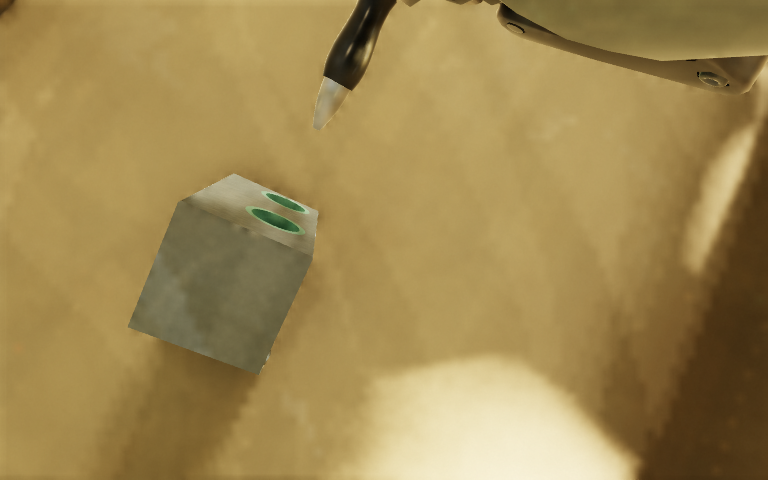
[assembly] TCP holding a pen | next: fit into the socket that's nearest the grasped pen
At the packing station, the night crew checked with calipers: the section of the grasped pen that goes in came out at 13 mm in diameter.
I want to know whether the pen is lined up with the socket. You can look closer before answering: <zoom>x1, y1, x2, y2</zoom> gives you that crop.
<zoom>130, 0, 490, 360</zoom>
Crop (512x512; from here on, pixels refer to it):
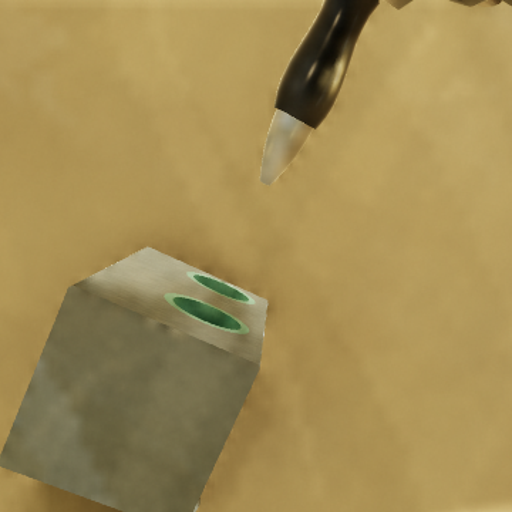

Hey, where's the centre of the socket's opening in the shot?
(207, 313)

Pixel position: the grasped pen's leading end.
(264, 184)

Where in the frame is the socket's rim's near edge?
(204, 320)

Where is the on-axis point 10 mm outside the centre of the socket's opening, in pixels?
(224, 275)

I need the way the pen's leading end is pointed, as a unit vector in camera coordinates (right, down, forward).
[-0.46, 0.87, 0.20]

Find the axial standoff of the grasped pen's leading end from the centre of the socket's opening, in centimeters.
3.31

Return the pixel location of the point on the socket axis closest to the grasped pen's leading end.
(264, 185)

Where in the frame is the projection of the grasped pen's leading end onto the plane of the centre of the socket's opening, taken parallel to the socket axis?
(209, 307)

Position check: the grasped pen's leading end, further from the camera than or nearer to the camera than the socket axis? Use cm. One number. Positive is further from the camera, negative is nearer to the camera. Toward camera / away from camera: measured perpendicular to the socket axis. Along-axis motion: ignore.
+0.65

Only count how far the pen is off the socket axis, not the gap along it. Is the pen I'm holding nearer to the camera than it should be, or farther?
It's farther than it should be.

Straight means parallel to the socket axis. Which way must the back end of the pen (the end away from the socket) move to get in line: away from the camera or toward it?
Away from the camera

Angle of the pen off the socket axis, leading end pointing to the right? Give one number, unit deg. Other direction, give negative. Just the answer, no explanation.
-1

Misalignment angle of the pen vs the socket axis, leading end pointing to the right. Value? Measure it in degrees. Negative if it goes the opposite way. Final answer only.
-1
